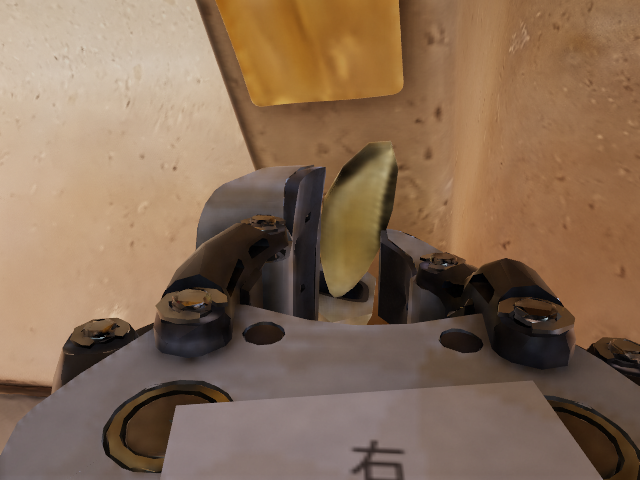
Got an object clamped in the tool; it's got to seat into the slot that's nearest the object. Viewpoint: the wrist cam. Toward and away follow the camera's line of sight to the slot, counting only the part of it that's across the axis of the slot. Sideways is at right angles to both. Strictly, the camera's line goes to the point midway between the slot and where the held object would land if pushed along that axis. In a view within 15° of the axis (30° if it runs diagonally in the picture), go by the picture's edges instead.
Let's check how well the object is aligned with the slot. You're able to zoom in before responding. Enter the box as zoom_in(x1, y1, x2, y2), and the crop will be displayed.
zoom_in(200, 160, 420, 380)
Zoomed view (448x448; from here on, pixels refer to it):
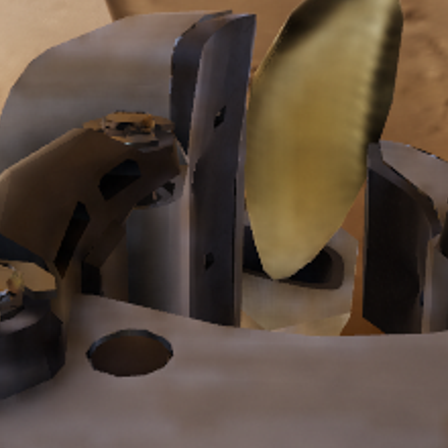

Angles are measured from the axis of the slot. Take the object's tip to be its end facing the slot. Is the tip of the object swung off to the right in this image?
Yes.

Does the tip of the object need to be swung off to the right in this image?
No.

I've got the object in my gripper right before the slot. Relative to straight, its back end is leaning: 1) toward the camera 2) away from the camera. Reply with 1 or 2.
2

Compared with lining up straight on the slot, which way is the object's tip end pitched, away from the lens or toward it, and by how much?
Toward the lens, 5.2°

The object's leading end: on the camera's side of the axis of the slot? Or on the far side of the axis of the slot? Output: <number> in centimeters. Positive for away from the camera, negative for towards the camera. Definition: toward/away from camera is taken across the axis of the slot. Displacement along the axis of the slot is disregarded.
-0.5

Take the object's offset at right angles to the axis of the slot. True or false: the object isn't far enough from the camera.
True

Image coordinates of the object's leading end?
(276, 276)

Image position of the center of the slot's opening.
(280, 256)

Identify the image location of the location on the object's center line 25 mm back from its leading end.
(308, 165)

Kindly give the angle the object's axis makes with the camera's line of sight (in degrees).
40.7

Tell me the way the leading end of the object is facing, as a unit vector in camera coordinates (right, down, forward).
[-0.16, 0.71, 0.69]

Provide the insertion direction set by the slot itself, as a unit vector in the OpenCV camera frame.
[-0.20, 0.62, 0.76]

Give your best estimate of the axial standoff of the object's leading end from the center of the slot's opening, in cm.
0.2

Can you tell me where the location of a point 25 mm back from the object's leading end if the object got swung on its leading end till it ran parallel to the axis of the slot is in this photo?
(317, 181)

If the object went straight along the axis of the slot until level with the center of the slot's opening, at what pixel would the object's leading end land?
(274, 282)
